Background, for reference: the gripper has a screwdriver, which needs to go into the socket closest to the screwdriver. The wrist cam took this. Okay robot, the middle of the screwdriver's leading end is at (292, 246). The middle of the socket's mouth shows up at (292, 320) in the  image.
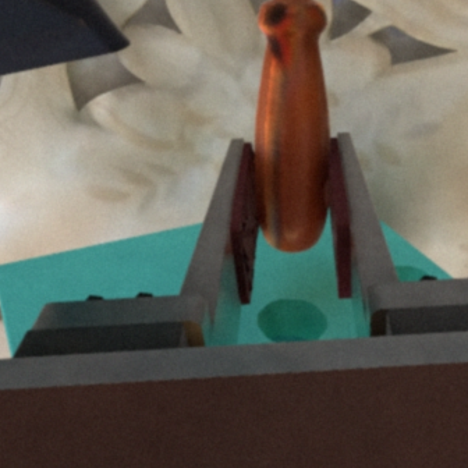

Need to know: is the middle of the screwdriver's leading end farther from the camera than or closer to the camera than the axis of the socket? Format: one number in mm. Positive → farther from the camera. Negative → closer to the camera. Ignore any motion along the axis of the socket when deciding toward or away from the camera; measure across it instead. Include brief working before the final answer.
Leading end at (292, 246), socket at (292, 320)
Gap along the axis ≈ 28.9 mm
Pushed straight in, it lands at (285, 325)
Its miss has a component of 5.5 px closer to the camera
Scale that way ≈ 2.16 px/mm
Offset = 5.5 / 2.16 = 2.5 mm
So: -2.5
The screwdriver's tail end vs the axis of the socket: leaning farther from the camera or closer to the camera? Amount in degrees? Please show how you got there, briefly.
Leading end at (292, 246)
50 mm back along its center line: (292, 65)
If it were straight, that would be at (308, 71)
The difference has a component of 6.4 px farther from the camera
At about 1.16 px/mm, that's 6.4 / 1.16 = 5.5 mm
Its tail end leans asin(5.5 / 50) = 6° that way, so its leading end points closer to the camera
So: farther, 6°
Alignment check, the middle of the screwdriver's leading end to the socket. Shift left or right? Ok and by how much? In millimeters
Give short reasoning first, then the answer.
Leading end at (292, 246), socket at (292, 320)
Gap along the axis ≈ 28.9 mm
Pushed straight in, it lands at (285, 325)
Its miss has a component of 6.8 px left
Scale that way ≈ 3.25 px/mm
Offset = 6.8 / 3.25 = 2.1 mm
So: right, 2.1 mm
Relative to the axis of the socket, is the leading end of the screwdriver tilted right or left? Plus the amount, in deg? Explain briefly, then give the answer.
Leading end at (292, 246)
50 mm back along its center line: (292, 65)
If it were straight, that would be at (308, 71)
The difference has a component of 16.8 px left
At about 4.14 px/mm, that's 16.8 / 4.14 = 4.1 mm
Its tail end leans asin(4.1 / 50) = 5° that way, so its leading end points right
So: right, 5°
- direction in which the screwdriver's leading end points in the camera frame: [-0.02, 0.92, 0.40]
